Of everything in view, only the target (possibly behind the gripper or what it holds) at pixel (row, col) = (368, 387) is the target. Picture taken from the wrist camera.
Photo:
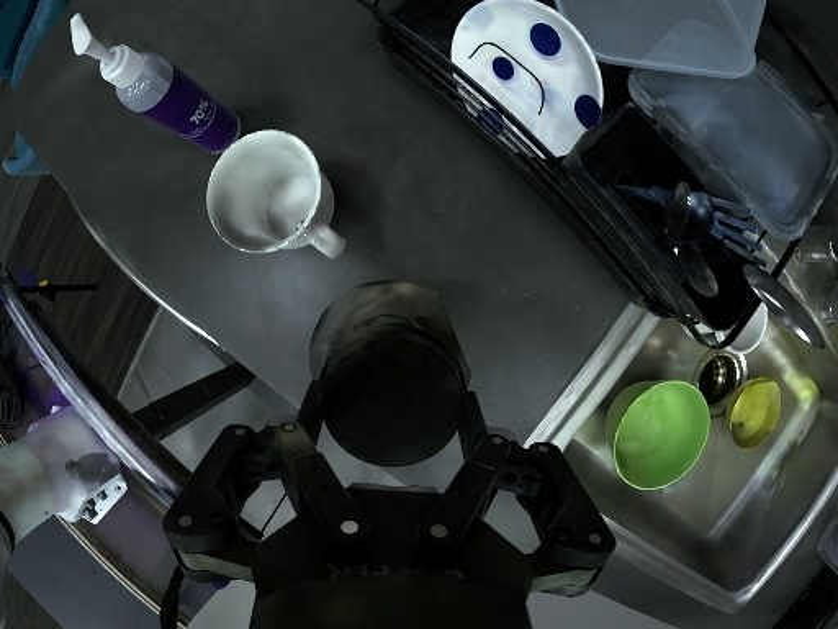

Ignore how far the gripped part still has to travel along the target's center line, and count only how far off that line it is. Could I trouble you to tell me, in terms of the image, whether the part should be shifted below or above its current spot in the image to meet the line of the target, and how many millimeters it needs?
Above, 4.0 mm
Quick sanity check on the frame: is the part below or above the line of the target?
Below
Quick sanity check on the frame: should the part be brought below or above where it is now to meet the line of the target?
Above
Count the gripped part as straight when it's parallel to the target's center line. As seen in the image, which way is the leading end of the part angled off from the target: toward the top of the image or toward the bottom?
top
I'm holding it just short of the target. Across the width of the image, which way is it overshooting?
To the right.
